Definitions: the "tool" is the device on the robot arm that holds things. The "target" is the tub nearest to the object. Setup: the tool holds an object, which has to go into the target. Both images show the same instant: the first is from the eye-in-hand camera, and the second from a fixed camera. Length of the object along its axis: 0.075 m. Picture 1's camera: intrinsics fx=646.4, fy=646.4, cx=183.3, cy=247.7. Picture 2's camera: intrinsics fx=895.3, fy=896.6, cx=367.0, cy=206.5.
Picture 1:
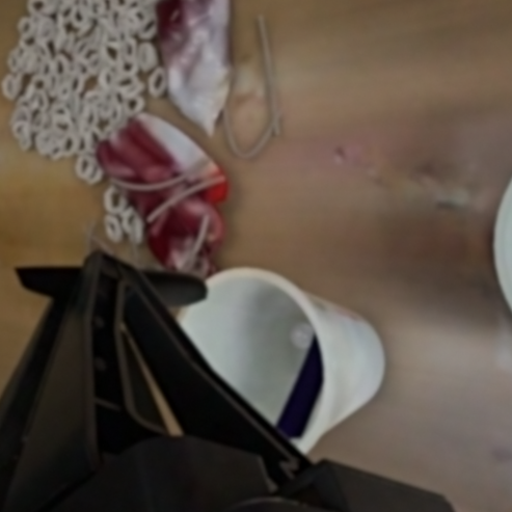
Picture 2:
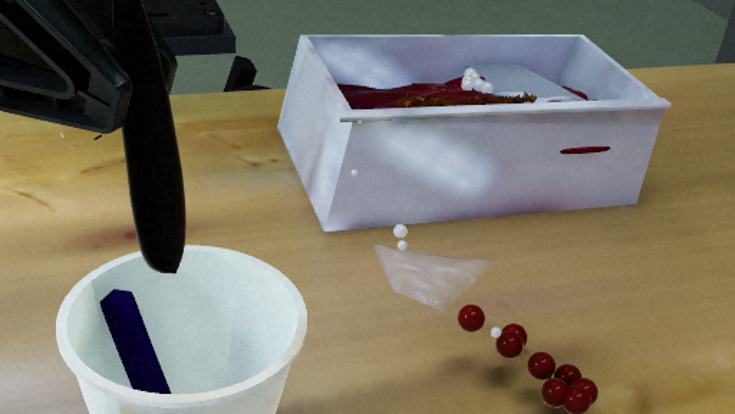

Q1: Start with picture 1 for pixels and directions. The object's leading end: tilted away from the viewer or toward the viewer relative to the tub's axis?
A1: away

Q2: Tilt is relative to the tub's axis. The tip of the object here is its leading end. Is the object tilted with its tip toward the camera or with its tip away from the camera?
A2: It's tilted 6° with its tip away from the camera.

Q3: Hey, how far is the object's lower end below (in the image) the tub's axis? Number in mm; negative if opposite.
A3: -26

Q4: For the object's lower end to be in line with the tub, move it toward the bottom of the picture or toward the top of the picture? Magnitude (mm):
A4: 26 mm down

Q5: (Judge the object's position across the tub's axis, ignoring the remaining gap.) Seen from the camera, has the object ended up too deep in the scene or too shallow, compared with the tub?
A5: Too shallow

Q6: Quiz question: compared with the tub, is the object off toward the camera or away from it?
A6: Toward it
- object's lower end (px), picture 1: (201, 292)
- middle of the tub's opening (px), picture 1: (242, 368)
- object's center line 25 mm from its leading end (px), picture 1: (153, 289)
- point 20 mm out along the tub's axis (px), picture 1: (208, 372)
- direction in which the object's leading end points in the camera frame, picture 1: [0.58, 0.09, 0.81]
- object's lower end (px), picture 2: (167, 269)
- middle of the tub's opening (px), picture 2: (184, 314)
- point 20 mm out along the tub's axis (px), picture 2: (184, 260)
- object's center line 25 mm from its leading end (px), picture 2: (156, 186)
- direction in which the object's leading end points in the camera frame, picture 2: [-0.02, 0.82, 0.57]
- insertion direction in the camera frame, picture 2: [-0.10, 0.85, 0.52]
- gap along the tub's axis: 38 mm
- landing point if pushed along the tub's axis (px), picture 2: (170, 381)
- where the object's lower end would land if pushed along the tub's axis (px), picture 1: (268, 295)

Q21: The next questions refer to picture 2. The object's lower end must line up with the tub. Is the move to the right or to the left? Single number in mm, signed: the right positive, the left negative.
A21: 4

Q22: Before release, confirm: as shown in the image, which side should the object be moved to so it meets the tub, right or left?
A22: Right
